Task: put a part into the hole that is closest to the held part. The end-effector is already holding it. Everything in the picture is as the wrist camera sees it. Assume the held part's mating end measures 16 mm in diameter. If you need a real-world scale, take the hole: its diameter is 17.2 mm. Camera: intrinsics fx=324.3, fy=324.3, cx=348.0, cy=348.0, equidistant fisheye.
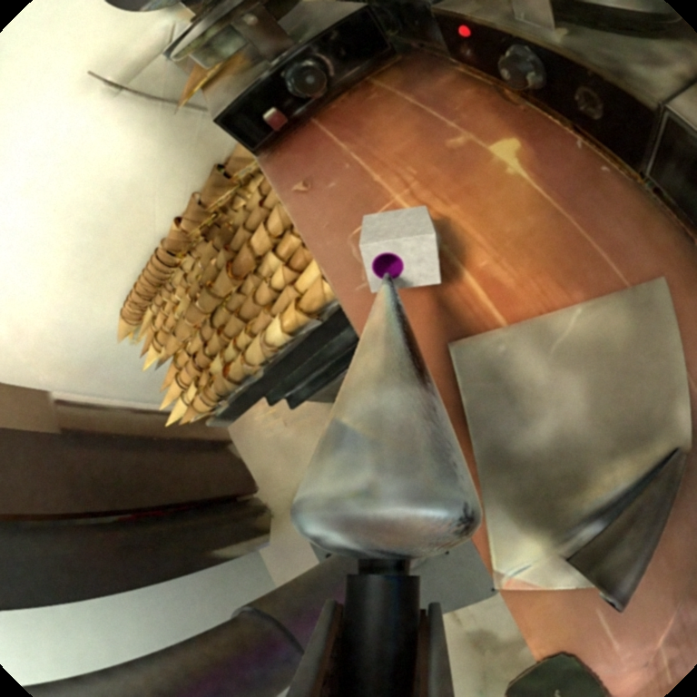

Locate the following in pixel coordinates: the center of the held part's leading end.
(387, 273)
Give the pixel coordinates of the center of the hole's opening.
(387, 266)
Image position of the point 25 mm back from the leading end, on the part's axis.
(388, 300)
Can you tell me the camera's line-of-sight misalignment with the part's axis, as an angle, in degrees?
36
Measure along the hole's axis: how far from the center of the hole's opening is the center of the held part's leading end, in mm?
4.1 mm
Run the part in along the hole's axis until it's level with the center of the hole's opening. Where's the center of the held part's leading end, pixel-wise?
(387, 270)
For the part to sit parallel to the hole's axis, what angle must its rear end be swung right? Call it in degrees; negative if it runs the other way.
0
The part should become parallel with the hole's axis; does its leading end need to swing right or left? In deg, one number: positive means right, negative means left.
0
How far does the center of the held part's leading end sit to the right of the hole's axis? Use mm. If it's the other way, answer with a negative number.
-0.3
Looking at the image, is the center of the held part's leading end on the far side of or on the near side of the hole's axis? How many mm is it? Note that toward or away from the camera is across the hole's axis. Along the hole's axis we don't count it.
2.6 mm to the far side
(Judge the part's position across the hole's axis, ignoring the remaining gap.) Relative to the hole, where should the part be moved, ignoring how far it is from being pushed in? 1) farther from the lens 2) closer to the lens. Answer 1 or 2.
2
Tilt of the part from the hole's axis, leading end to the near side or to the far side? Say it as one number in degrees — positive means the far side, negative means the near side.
-5
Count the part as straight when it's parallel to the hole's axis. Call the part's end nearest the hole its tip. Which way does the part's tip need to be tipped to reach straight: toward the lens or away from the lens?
Away from the lens, by 5°.
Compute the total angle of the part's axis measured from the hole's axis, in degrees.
5
